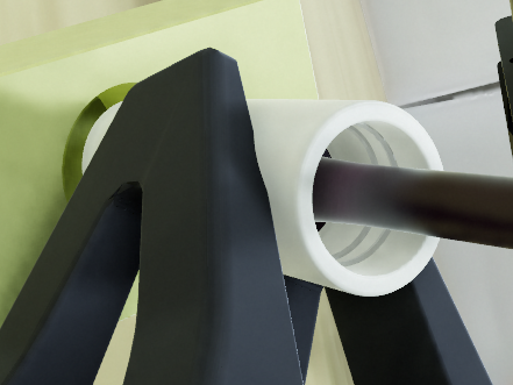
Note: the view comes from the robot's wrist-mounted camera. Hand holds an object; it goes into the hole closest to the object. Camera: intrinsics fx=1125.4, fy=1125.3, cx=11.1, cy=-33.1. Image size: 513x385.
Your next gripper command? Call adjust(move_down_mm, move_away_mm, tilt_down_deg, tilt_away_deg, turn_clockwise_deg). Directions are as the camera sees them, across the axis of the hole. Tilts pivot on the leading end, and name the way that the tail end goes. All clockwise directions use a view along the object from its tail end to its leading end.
adjust(0.4, 0.1, 1, 5, 0)
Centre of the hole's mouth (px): (134, 166)
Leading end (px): (138, 163)
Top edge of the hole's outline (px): (148, 83)
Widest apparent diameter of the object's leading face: 133 px
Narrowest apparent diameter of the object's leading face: 113 px
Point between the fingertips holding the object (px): (249, 99)
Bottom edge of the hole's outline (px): (120, 251)
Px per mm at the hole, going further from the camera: 6.8
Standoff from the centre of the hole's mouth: 0.1 cm
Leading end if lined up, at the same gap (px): (138, 167)
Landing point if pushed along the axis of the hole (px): (134, 162)
